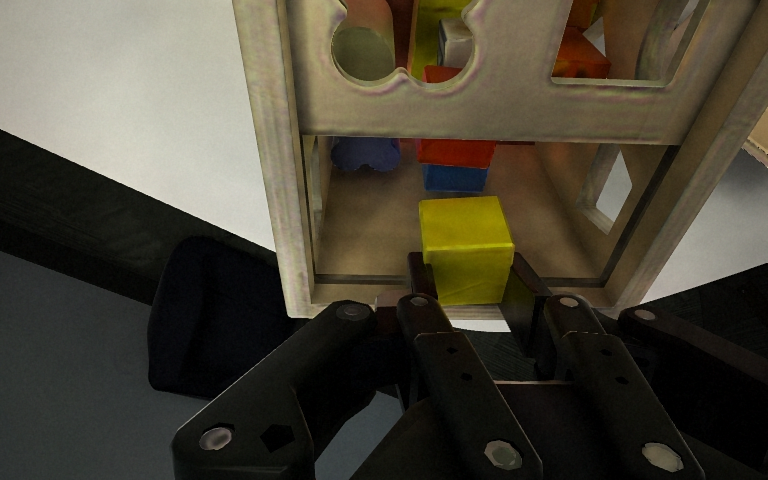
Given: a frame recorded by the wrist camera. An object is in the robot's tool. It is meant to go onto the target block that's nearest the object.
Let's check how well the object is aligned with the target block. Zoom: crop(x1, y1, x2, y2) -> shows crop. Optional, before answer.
crop(350, 80, 560, 290)
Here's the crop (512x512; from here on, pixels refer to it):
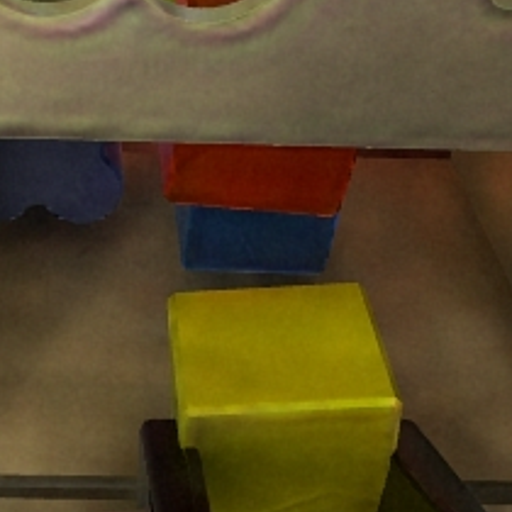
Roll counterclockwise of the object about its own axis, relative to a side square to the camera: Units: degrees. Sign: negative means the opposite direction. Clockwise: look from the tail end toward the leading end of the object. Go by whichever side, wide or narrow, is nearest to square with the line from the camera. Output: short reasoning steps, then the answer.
Across its leading end, its midline runs from (168, 364) to (356, 353)
Square to the camera, that would run from (170, 376) to (356, 340)
So it's rolled about 10° clockwise
Answer: -10
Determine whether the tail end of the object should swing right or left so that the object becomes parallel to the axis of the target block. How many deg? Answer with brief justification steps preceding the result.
Leading end at (262, 359)
20 mm back along its center line: (278, 445)
If it were straight, that would be at (279, 446)
The difference has a component of 0.1 px left
At about 6.79 px/mm, that's 0.1 / 6.79 = 0.0 mm
Its tail end leans asin(0.0 / 20) = 0° that way
Answer: 0 degrees
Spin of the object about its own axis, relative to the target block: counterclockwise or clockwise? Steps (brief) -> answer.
Across its leading end, its midline runs from (168, 364) to (356, 353)
Matched to the target block, that would run from (169, 355) to (354, 362)
So it's rolled about 7° counterclockwise
Answer: Counterclockwise
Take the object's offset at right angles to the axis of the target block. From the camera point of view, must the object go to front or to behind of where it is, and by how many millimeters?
To behind, 2.7 mm
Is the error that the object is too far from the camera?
No
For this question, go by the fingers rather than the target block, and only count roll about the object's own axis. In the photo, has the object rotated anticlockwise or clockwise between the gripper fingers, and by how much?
It has rotated 6° anticlockwise between the fingers.
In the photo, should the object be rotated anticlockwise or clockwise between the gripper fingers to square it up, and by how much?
It should be rotated 6° clockwise between the fingers.
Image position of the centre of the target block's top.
(265, 213)
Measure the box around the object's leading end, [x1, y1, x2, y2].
[167, 278, 365, 430]
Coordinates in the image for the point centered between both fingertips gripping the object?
(271, 476)
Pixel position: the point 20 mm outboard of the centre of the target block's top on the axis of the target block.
(279, 274)
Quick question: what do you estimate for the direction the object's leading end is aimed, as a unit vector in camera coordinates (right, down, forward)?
[0.00, -0.66, 0.75]
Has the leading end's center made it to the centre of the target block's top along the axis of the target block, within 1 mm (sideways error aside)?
No
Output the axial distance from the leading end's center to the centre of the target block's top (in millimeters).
44.5 mm
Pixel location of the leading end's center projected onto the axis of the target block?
(300, 363)
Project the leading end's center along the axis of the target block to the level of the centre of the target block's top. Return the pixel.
(232, 209)
